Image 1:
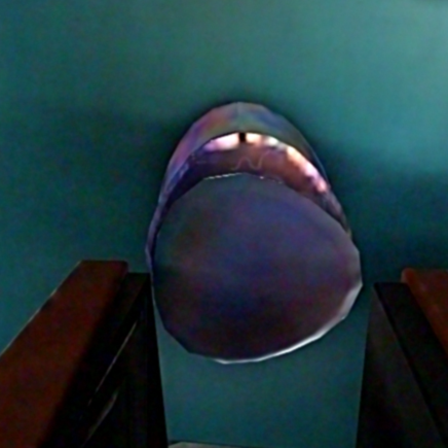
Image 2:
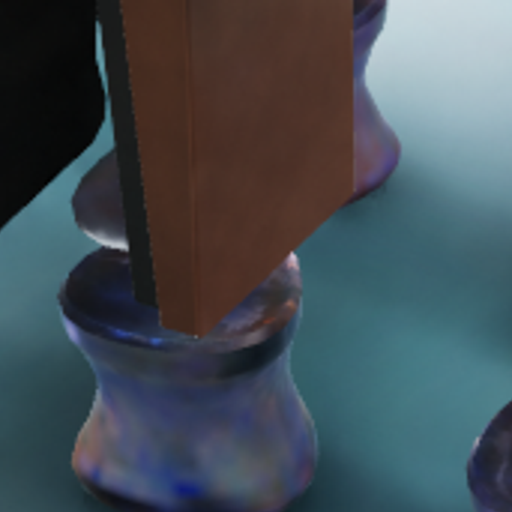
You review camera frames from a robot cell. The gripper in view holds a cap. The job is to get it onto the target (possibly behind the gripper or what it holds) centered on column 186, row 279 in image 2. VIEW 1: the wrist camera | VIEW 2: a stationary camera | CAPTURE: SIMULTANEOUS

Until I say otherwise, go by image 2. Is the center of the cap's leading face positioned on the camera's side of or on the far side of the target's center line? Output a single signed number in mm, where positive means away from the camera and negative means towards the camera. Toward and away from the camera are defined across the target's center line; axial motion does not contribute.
1
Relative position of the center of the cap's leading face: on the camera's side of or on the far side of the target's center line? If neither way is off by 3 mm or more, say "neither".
neither
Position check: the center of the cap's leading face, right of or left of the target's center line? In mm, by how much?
0 mm
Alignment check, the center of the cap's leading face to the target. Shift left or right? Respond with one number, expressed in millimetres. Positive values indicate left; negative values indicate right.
0
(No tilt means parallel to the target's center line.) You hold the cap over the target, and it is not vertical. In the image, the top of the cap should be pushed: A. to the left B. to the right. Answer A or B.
B
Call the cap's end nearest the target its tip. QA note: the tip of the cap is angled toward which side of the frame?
Right
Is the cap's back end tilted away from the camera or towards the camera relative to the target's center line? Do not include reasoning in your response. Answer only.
towards
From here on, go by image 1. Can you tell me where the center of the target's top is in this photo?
[249, 243]
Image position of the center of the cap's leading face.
[252, 271]
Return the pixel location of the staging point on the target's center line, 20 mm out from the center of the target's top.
[256, 329]
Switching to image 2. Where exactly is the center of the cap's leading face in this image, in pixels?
[182, 192]
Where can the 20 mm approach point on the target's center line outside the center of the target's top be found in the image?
[169, 98]
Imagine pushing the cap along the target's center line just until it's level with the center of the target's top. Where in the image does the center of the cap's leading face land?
[190, 275]
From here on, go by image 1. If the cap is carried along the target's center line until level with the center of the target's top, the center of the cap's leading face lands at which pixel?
[249, 237]
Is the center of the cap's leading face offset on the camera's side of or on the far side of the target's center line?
camera's side
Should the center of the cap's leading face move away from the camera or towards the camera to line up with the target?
away
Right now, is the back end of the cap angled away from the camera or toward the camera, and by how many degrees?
Away from the camera, 4.9 degrees
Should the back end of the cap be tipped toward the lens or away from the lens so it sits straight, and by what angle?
Toward the lens, 4.9°
